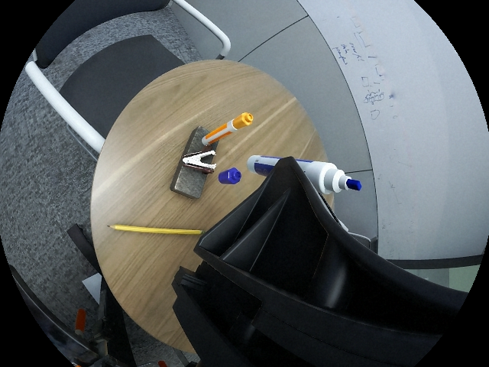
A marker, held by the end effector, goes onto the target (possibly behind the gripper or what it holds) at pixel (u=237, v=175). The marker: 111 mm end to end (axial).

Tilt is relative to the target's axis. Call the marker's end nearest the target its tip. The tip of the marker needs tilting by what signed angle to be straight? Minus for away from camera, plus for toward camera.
+20°
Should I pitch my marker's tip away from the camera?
No.
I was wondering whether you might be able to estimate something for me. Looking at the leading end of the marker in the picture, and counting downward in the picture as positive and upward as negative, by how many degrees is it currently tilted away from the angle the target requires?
-11°
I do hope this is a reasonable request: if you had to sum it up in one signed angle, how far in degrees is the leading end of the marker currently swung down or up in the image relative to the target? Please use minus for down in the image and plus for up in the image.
+11°
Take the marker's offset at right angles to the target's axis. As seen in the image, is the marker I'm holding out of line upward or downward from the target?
upward
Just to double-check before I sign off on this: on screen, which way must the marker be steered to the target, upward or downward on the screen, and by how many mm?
Downward, 7.6 mm
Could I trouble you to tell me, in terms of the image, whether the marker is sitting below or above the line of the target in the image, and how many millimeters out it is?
Above, 7.6 mm
